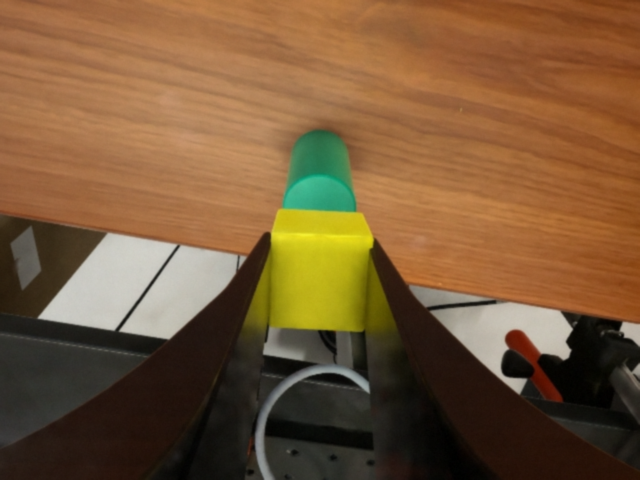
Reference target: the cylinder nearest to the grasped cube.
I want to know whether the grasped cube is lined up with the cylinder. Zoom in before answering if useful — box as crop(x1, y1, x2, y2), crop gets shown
crop(160, 100, 420, 360)
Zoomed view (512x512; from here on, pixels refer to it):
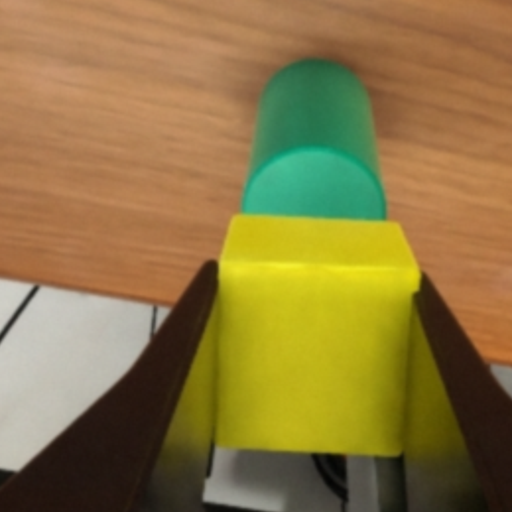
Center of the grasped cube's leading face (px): (311, 299)
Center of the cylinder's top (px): (314, 215)
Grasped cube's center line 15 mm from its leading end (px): (311, 330)
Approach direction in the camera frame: [0.01, -0.50, 0.87]
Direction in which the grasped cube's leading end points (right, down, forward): [0.00, -0.30, 0.95]
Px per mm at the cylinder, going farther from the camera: 4.5
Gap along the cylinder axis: 28.7 mm
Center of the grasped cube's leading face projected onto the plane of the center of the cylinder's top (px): (312, 226)
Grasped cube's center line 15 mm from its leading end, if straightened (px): (310, 347)
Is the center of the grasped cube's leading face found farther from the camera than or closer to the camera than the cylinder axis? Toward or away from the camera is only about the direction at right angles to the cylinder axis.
Farther
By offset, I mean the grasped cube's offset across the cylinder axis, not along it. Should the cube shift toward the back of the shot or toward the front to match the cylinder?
Toward the front
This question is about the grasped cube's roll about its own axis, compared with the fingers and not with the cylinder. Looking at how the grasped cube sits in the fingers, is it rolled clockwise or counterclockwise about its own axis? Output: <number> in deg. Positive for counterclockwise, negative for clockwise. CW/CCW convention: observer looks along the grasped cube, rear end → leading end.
-1
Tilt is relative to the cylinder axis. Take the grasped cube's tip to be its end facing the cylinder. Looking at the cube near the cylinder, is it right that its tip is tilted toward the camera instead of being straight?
No
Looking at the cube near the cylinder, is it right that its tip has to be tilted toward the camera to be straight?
Yes
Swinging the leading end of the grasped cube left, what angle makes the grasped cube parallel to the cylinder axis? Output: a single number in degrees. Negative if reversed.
0
